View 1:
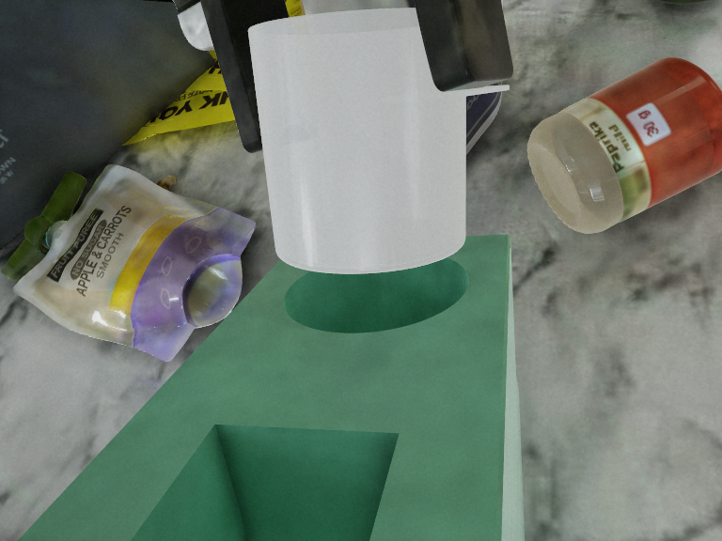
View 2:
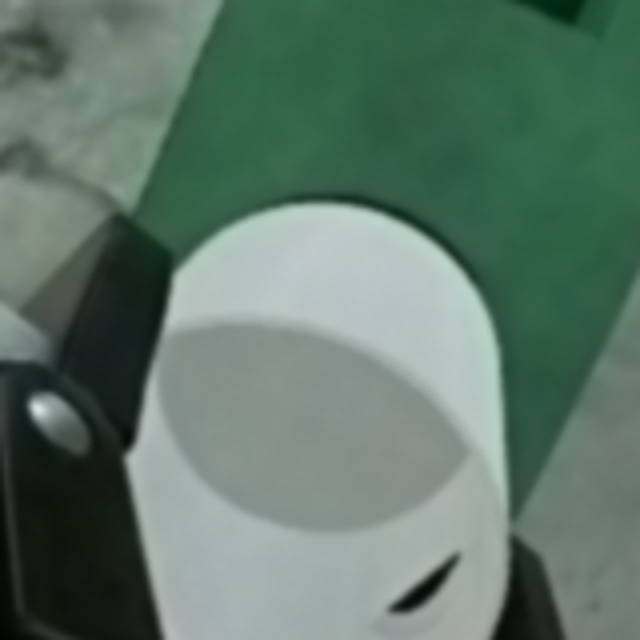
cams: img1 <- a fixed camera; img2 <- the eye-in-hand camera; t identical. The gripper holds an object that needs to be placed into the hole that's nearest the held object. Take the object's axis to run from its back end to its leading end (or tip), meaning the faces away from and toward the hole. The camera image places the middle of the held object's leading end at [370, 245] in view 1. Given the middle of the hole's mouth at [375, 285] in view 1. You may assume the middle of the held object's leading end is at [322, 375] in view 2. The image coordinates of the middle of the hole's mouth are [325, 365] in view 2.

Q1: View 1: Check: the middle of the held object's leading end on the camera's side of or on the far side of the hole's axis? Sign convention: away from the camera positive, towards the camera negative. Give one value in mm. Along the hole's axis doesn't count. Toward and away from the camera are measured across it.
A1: -1.9
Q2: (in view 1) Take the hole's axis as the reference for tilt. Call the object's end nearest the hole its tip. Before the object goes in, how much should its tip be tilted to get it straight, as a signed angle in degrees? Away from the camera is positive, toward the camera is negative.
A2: +4.6°
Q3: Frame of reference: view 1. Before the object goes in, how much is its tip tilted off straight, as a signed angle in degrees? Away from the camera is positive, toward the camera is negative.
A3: -4.6°
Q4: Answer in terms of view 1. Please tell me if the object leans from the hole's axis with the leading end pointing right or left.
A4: left
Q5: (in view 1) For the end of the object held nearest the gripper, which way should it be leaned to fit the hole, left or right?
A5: left
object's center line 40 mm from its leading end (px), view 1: [359, 67]
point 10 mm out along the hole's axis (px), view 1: [369, 248]
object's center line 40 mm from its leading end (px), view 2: [269, 514]
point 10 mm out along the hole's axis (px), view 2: [322, 386]
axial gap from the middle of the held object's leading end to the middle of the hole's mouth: 11.5 mm
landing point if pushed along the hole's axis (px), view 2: [325, 351]
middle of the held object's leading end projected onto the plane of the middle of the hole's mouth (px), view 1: [376, 288]
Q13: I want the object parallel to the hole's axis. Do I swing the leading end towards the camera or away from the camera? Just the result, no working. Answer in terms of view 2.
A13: away
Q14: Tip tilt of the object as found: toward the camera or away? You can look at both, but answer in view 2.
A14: As found, the tip is tilted 4.7° toward the camera.
